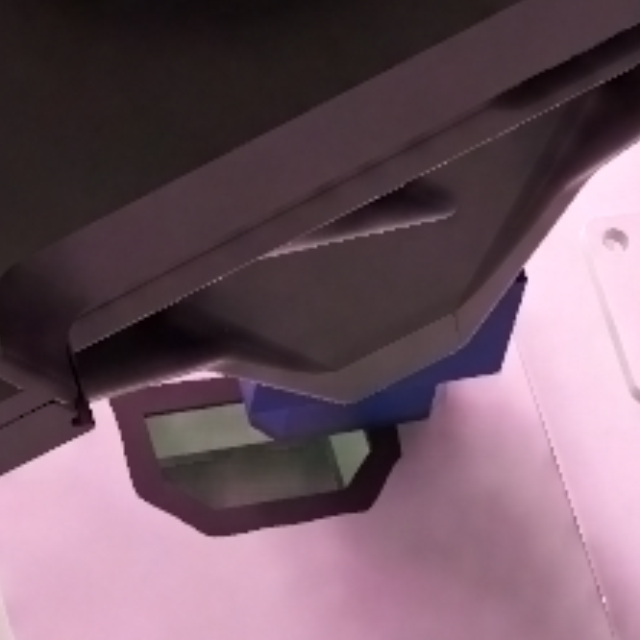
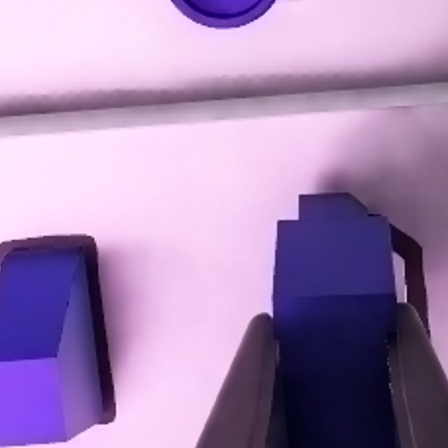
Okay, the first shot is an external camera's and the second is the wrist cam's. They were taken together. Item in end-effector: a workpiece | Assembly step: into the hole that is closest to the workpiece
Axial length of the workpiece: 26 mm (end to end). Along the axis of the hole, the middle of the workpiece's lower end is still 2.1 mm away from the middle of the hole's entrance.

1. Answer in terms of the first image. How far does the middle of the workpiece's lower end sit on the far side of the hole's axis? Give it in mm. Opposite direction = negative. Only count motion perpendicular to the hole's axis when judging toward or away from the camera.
7.0
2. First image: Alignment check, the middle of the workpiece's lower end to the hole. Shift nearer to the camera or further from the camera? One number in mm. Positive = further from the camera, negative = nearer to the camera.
-7.0
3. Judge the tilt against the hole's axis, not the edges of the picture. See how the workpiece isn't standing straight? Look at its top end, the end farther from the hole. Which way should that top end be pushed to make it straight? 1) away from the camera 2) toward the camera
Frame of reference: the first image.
1
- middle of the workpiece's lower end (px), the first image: [342, 389]
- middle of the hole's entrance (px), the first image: [263, 448]
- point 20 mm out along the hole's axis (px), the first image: [318, 329]
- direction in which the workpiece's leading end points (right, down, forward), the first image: [-0.16, 0.46, 0.87]
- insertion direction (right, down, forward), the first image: [-0.27, 0.48, 0.83]
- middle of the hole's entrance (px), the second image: [367, 307]
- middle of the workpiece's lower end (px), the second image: [335, 258]
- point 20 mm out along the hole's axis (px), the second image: [371, 389]
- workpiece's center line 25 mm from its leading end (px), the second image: [337, 383]
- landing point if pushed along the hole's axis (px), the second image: [335, 251]
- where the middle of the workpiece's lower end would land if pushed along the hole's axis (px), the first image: [337, 402]
